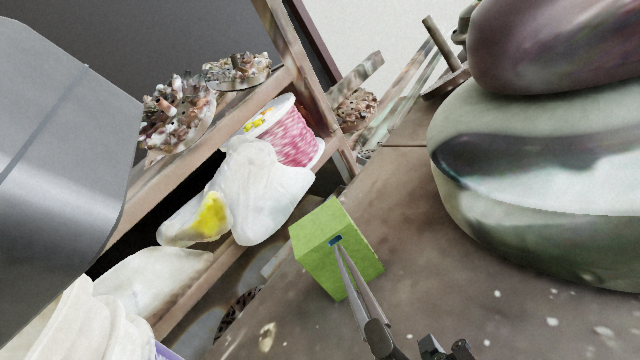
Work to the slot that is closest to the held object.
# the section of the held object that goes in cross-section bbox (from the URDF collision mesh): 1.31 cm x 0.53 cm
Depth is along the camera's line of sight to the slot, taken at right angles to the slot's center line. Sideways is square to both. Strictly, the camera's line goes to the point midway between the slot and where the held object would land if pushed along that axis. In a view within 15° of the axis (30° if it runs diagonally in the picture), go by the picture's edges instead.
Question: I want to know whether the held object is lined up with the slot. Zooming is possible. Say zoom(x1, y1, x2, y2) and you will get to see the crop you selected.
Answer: zoom(300, 190, 400, 290)
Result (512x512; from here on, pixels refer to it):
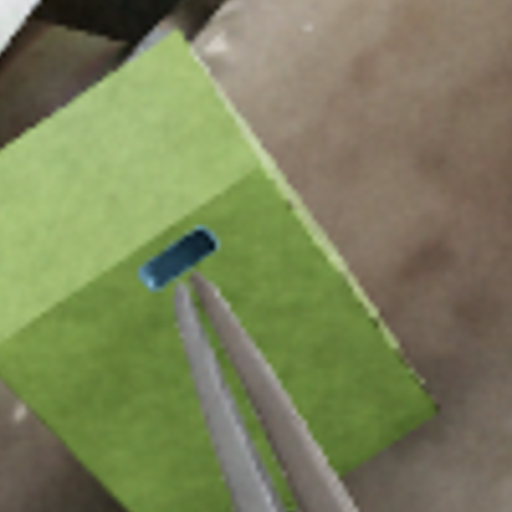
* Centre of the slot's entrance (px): (177, 258)
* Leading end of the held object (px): (187, 282)
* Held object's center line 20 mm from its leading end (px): (226, 366)
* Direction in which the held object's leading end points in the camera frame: [-0.26, -0.46, 0.85]
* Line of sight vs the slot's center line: 40°
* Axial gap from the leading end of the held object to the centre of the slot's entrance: 9 mm
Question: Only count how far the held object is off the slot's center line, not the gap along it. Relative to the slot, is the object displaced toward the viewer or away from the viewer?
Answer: Toward the viewer
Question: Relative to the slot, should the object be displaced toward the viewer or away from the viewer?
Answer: Away from the viewer
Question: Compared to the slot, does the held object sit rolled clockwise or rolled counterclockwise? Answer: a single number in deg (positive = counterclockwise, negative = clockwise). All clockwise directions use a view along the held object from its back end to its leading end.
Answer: +2
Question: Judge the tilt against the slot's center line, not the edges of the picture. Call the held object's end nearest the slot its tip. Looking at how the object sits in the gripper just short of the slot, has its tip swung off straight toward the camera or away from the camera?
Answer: Its tip has swung 4° toward the camera.
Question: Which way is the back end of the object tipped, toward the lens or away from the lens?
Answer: Away from the lens
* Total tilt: 4°
